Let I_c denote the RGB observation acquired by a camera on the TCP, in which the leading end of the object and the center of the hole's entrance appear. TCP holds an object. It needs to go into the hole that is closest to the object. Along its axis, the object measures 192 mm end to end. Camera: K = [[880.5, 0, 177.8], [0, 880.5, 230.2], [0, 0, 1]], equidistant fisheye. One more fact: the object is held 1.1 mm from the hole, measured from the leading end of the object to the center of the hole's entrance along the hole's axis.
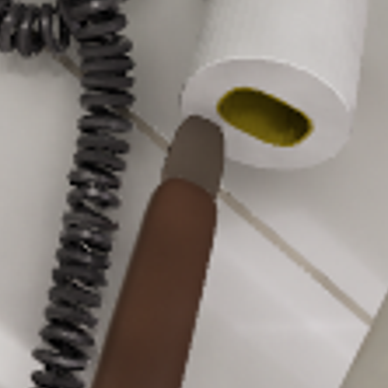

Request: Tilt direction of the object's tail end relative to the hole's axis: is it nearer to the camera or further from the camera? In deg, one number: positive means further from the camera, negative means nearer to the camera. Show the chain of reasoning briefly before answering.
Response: If it were straight, the object would be seen about 53° from end-on
It's seen about 51° from end-on
Its tail end leans 53 - 51 = 2° nearer to the camera, so its leading end points further from the camera
Answer: -2

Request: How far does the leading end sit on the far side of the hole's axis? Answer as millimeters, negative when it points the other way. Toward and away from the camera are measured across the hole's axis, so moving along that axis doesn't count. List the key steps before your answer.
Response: Leading end at (207, 119), hole at (264, 117)
Gap along the axis ≈ 1.1 mm
Pushed straight in, it lands at (207, 116)
Its miss has a component of 12.2 px further from the camera
Scale that way ≈ 2.44 px/mm
Offset = 12.2 / 2.44 = 5.0 mm
Answer: +5.0
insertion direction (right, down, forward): [0.22, -0.84, 0.50]
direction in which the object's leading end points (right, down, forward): [0.22, -0.82, 0.52]
